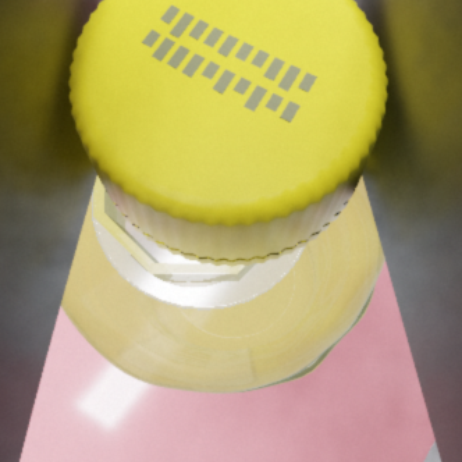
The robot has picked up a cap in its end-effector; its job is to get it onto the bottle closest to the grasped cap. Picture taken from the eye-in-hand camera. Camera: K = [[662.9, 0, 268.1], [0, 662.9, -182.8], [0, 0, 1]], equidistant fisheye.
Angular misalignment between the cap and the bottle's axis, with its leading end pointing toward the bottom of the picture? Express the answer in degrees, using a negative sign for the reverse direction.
6

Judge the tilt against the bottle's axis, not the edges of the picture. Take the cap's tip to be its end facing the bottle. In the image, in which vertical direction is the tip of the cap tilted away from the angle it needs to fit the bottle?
Down

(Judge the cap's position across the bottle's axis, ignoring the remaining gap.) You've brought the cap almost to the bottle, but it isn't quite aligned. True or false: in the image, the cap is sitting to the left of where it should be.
False

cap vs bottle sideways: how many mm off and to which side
5 mm, right

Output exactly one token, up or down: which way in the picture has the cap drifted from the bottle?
up

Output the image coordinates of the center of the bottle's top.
[191, 179]

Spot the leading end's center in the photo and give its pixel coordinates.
[230, 140]

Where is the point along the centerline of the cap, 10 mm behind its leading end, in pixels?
[228, 106]

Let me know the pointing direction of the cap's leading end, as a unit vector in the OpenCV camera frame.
[-0.04, 0.76, 0.65]

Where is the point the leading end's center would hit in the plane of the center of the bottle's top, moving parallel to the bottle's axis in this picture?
[231, 149]
